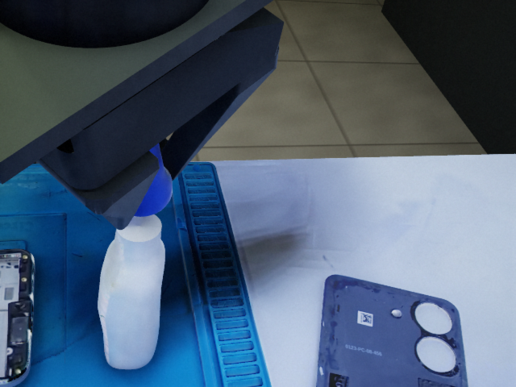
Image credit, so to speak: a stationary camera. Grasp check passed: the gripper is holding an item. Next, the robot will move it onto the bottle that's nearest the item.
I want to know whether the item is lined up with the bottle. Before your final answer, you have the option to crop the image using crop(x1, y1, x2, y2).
crop(80, 130, 200, 250)
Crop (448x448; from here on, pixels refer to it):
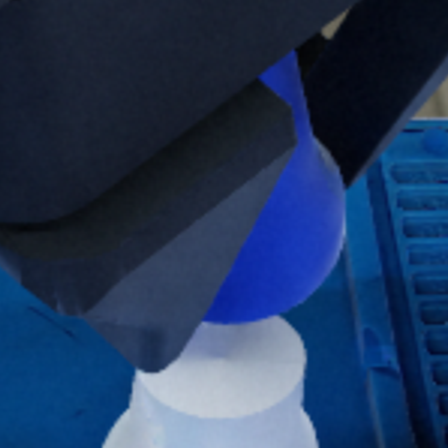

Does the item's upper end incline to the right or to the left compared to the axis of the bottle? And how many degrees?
left, 1°

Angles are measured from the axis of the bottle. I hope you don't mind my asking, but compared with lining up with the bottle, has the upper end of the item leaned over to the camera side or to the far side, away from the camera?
Camera side

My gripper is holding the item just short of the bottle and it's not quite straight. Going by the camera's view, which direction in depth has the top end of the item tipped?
Toward the camera

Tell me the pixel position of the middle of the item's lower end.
(231, 232)

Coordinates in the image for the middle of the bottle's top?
(222, 359)

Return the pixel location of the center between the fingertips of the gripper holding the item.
(214, 234)

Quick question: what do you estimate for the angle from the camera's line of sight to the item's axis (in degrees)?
33°

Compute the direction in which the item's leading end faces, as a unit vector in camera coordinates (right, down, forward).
[-0.16, 0.54, 0.83]

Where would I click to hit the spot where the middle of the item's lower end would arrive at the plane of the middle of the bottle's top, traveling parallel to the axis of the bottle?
(227, 359)

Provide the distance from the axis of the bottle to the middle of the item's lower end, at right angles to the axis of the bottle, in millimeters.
0.5 mm
